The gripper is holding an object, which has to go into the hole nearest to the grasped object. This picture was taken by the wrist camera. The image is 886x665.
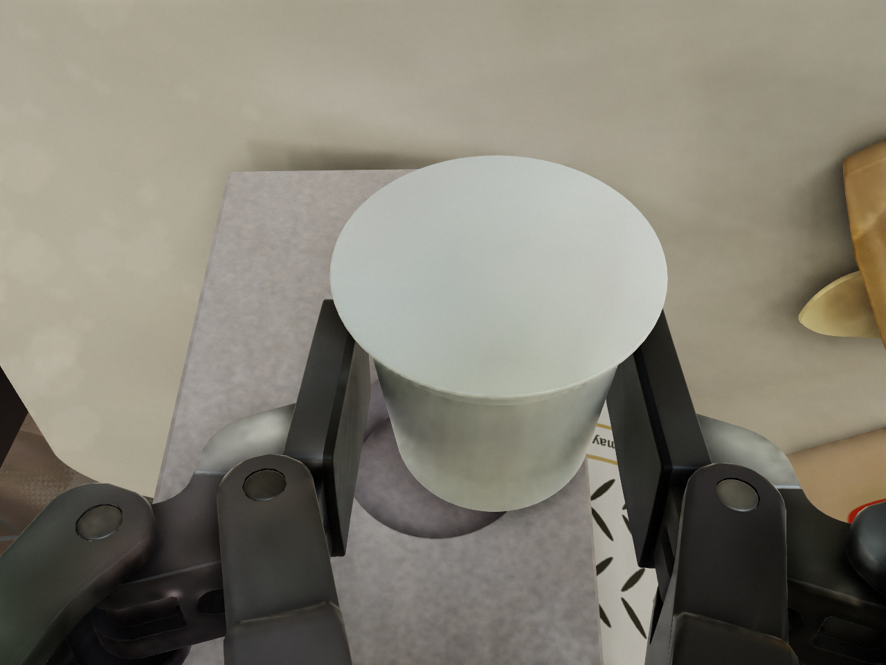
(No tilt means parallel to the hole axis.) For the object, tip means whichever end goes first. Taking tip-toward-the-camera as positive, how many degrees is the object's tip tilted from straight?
7 degrees

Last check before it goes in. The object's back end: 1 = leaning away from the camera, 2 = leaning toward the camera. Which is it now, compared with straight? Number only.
1

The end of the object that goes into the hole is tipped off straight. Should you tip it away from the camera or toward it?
away

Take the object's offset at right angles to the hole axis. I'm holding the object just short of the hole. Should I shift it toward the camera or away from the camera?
I should shift it away from the camera.

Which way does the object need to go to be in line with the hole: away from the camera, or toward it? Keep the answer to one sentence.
It needs to go away from the camera.

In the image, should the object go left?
Yes

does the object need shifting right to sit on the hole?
no
